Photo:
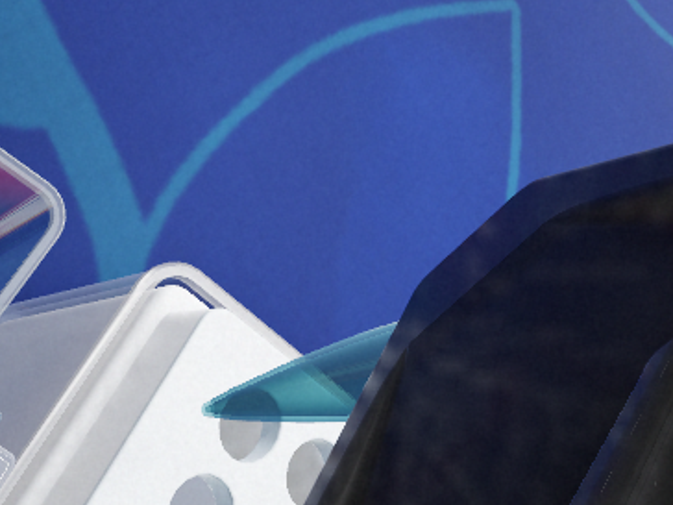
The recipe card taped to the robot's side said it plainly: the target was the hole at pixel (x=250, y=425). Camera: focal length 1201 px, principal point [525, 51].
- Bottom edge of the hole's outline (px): [249, 463]
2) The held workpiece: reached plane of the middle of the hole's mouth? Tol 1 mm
No
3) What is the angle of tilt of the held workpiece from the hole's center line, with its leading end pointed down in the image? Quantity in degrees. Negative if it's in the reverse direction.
+3.0
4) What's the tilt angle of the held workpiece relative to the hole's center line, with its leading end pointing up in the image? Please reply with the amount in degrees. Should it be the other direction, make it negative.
-3.0
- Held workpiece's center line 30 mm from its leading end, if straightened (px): [394, 404]
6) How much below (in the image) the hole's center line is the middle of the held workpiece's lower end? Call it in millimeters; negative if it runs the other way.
-1.7
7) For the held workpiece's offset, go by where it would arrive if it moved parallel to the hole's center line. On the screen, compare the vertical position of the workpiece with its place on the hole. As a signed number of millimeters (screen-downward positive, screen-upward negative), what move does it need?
+1.7 mm
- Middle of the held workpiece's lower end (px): [208, 409]
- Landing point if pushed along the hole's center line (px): [175, 410]
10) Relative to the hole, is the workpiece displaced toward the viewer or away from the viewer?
Toward the viewer
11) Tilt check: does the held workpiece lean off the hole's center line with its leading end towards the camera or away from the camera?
Away
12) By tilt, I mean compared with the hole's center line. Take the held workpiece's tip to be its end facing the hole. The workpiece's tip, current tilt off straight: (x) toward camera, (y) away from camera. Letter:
y
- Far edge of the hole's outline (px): [280, 424]
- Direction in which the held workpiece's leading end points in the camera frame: [-0.53, 0.30, 0.79]
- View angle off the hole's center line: 32.8 degrees
